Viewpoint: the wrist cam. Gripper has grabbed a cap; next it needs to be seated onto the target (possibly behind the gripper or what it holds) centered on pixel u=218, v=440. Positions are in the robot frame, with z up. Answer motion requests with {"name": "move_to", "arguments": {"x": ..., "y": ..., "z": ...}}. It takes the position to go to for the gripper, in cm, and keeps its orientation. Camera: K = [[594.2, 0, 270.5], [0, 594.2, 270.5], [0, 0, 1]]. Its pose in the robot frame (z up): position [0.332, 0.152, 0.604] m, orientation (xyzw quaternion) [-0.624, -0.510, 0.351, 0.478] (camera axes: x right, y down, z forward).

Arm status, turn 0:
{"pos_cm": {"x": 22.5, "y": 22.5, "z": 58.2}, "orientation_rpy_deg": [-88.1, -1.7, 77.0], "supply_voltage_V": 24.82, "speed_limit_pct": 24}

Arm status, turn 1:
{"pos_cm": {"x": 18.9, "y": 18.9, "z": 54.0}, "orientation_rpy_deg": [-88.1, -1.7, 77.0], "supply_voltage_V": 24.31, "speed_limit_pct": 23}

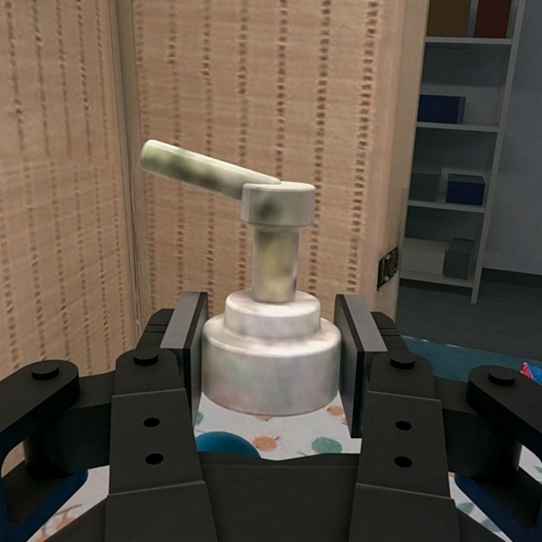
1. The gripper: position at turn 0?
{"x": 22.5, "y": 22.5, "z": 58.2}

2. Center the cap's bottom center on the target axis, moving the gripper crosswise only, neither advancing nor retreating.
{"name": "move_to", "arguments": {"x": 17.7, "y": 17.8, "z": 54.0}}

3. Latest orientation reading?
[-88.1, -1.7, 77.0]

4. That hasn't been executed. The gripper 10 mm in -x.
{"name": "move_to", "arguments": {"x": 17.9, "y": 18.9, "z": 54.0}}
